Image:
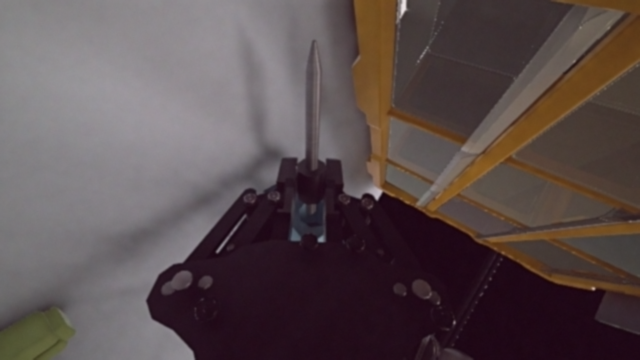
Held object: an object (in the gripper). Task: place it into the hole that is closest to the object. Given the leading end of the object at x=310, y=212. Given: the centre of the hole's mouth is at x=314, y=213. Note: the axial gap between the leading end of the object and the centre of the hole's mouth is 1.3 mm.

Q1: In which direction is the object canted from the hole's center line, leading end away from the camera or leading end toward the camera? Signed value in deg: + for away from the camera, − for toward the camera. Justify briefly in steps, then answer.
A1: Leading end at x=310, y=212
50 mm back along its center line: x=312, y=139
If it were straight, that would be at x=310, y=148
The difference has a component of 9.8 px away from the camera
At about 1.56 px/mm, that's 9.8 / 1.56 = 6.3 mm
Its back end leans asin(6.3 / 50) = 7° that way, so its leading end points toward the camera
So: -7

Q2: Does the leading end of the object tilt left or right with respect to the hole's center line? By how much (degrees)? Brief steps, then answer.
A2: Leading end at x=310, y=212
50 mm back along its center line: x=312, y=139
If it were straight, that would be at x=310, y=148
The difference has a component of 1.0 px right
At about 2.34 px/mm, that's 1.0 / 2.34 = 0.4 mm
Its back end leans asin(0.4 / 50) = 0° that way
So: 0°

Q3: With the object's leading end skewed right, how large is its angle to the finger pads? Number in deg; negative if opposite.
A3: 0
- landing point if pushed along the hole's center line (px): x=310, y=213
